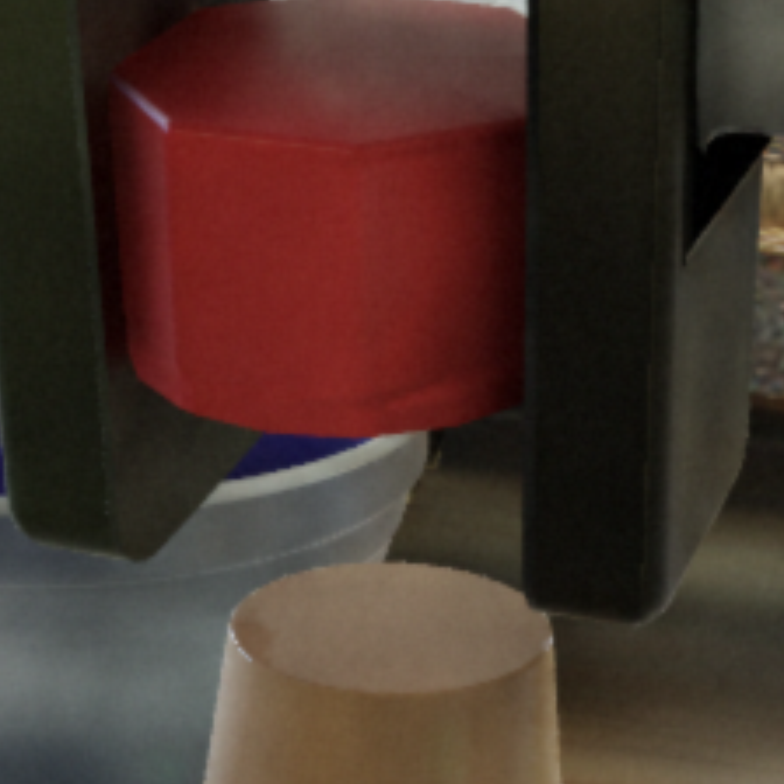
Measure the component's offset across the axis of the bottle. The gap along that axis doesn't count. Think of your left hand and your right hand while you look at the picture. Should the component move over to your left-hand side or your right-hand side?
It should move over to the right-hand side.
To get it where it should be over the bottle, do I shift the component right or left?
right
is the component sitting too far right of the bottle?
no
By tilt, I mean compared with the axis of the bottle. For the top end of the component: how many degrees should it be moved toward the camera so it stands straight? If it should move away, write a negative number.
-7°
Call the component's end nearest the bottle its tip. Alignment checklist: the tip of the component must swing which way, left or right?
left
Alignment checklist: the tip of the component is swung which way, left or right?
right
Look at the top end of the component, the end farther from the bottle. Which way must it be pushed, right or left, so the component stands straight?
Right
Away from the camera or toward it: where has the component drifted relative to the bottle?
Toward it
